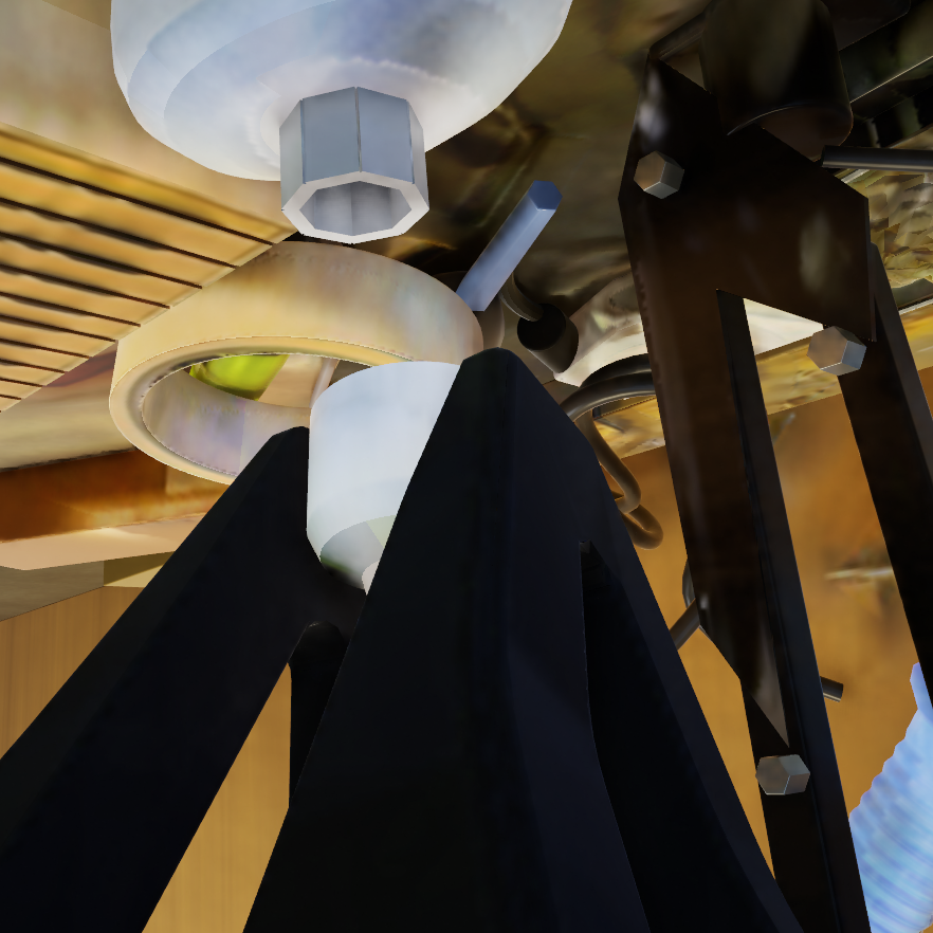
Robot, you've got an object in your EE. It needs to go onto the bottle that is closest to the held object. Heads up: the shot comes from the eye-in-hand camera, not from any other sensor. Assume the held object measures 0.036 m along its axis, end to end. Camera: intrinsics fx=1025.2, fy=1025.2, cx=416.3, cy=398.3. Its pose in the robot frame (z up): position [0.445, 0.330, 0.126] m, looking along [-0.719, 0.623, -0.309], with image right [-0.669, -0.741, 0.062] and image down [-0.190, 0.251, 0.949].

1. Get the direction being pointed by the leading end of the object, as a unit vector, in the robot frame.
[-0.21, 0.15, -0.97]
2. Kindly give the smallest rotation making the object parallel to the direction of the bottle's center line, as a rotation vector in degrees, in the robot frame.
[-8, -12, 0]
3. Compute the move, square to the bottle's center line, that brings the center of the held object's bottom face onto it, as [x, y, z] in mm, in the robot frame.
[2.1, 3.3, 0.0]
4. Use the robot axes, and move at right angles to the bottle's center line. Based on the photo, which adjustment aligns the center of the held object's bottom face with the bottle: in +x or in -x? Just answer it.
+x
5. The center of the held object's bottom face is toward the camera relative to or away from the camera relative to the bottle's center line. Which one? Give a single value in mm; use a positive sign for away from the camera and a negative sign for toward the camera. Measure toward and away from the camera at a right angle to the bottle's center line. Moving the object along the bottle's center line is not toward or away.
-0.7
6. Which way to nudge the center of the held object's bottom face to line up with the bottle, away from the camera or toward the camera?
Away
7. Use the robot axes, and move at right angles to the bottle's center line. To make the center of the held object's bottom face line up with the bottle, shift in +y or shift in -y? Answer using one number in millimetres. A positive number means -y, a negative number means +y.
-3.3
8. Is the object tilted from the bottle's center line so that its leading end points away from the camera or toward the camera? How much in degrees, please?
15° away
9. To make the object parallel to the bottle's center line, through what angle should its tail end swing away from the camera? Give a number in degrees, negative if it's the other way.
15
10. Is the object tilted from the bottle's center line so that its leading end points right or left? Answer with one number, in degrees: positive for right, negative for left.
2
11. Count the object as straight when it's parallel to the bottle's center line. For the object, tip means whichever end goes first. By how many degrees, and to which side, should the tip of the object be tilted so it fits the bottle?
2° to the left
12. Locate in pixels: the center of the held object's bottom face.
(415, 421)
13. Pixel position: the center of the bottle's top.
(355, 210)
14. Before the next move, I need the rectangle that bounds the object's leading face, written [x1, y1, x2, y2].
[310, 361, 520, 471]
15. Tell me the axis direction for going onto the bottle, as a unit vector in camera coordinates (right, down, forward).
[-0.06, -0.95, 0.31]
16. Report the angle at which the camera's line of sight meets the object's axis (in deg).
59
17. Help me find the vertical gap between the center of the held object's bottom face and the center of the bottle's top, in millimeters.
19.0
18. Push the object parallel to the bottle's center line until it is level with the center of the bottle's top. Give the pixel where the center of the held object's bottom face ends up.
(401, 203)
